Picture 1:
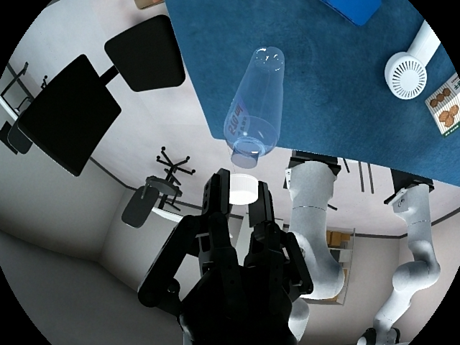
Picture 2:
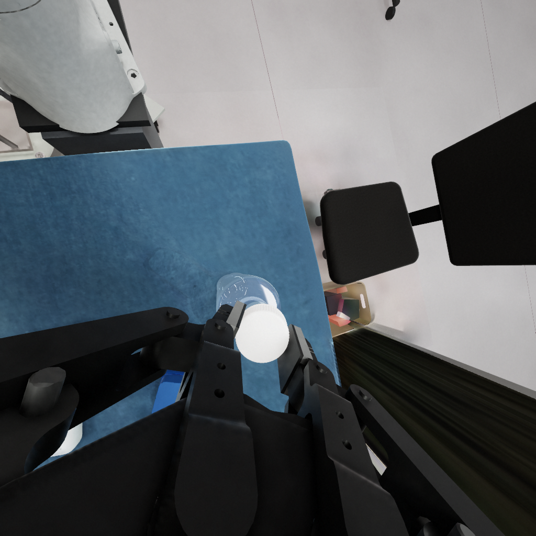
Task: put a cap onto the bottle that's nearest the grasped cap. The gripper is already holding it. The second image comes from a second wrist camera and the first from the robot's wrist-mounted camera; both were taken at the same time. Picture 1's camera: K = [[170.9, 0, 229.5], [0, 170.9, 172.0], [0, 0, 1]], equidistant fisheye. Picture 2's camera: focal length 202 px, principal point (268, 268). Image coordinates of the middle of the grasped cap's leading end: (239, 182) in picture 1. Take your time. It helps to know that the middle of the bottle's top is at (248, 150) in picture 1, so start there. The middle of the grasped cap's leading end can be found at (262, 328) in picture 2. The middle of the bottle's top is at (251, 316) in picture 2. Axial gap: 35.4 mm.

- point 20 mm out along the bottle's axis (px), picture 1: (244, 167)
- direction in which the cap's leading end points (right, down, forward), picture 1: [0.05, -0.87, 0.50]
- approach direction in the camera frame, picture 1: [0.26, -0.85, 0.45]
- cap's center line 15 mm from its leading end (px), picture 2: (262, 337)
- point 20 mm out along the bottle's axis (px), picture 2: (256, 322)
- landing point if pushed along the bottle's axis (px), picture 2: (252, 315)
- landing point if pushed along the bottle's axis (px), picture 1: (248, 150)
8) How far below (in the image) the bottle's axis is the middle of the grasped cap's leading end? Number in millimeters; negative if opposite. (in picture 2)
-0.3
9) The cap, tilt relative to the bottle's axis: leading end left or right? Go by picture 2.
right
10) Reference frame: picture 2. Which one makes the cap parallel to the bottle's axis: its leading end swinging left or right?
left
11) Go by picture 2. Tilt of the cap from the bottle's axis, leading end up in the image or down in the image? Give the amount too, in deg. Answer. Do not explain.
up, 3°
